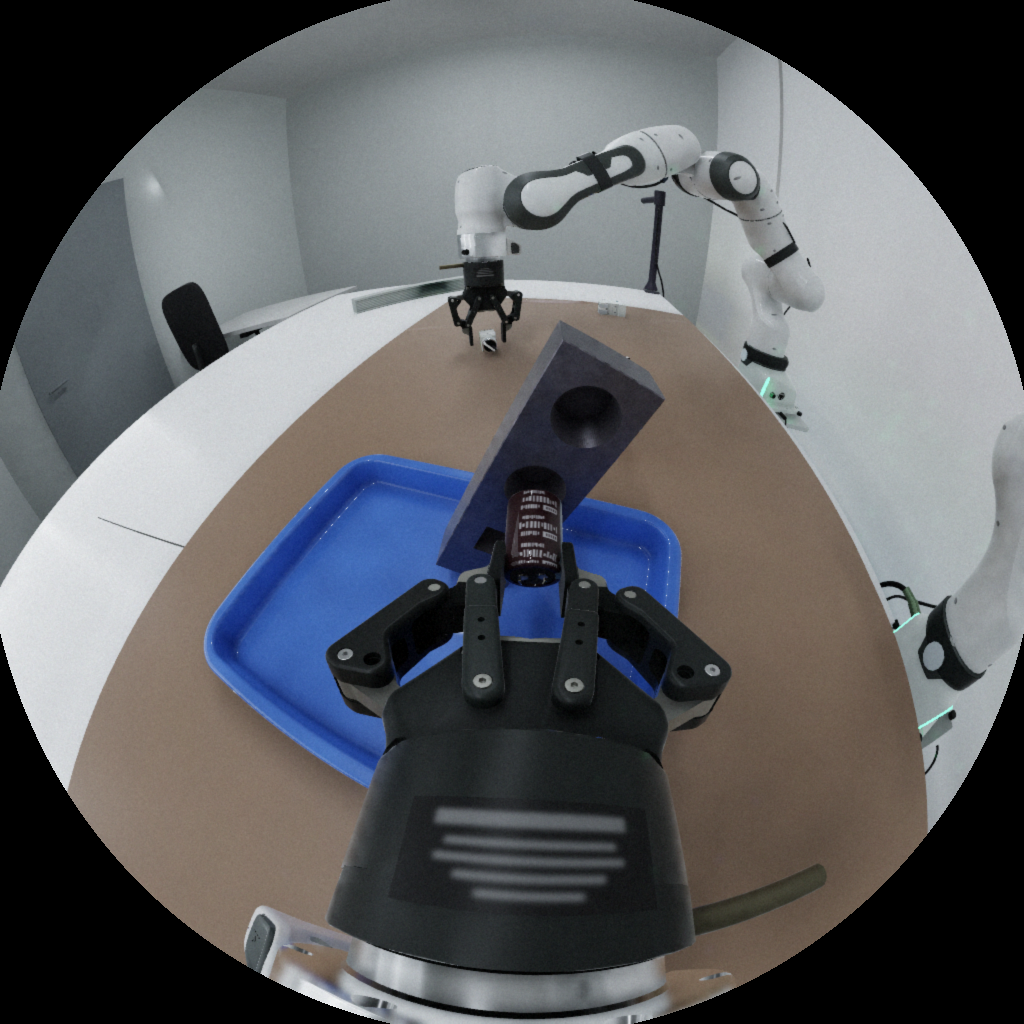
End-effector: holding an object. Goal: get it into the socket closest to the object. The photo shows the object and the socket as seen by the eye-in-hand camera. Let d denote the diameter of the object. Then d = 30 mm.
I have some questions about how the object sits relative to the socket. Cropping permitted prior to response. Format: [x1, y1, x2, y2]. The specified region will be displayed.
[400, 400, 620, 620]
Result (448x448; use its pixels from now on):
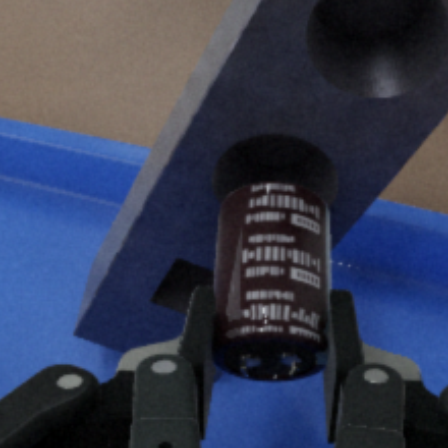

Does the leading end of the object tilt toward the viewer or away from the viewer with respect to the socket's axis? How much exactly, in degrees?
12° toward

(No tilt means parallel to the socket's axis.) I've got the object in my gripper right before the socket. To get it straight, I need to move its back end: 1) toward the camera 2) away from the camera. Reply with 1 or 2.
1

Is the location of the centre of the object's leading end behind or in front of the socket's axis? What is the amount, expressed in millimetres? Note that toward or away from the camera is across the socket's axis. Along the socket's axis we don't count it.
4.3 mm behind

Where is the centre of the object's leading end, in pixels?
(274, 212)

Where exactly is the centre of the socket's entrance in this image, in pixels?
(275, 184)

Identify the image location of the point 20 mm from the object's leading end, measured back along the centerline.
(272, 275)

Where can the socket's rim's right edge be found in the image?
(338, 187)

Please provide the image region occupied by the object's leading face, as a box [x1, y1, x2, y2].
[220, 178, 329, 241]

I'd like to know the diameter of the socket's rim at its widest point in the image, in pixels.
126

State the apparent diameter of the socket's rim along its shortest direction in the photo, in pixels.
95

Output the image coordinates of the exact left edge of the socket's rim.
(212, 181)

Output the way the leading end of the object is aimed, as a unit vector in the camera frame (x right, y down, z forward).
[0.06, -0.83, 0.55]

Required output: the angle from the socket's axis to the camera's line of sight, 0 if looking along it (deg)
41

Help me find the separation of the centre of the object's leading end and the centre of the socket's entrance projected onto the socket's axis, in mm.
6.4

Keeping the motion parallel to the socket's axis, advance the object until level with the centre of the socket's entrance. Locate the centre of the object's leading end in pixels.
(275, 196)

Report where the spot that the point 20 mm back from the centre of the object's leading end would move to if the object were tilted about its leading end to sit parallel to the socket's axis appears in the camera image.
(272, 266)

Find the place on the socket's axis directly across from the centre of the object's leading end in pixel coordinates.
(274, 200)

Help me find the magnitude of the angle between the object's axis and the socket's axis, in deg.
12
